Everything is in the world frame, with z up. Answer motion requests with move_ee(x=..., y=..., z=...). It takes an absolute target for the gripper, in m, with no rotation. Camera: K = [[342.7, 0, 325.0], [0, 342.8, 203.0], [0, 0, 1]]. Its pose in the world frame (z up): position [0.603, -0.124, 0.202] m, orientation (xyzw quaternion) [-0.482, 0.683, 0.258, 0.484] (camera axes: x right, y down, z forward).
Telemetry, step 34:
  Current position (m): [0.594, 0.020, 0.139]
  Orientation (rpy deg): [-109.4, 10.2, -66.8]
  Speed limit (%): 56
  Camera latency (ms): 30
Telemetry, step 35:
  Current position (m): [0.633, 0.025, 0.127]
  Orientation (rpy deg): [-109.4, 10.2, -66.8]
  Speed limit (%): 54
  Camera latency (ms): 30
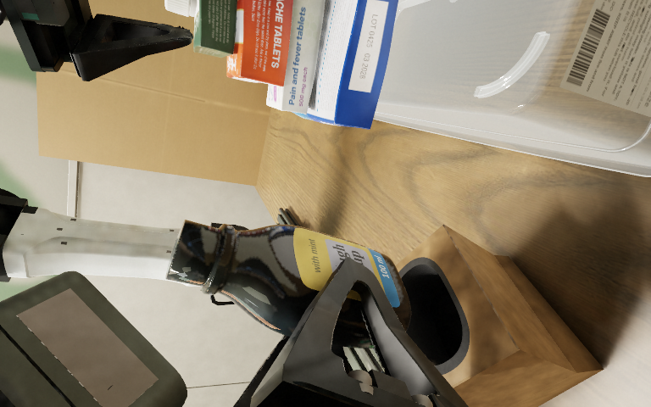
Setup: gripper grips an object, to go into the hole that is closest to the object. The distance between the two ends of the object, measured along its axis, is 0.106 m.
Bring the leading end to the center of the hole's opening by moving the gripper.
move_ee(x=0.627, y=0.028, z=0.101)

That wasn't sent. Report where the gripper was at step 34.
[0.594, 0.020, 0.139]

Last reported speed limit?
54%

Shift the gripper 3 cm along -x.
move_ee(x=0.603, y=0.025, z=0.127)
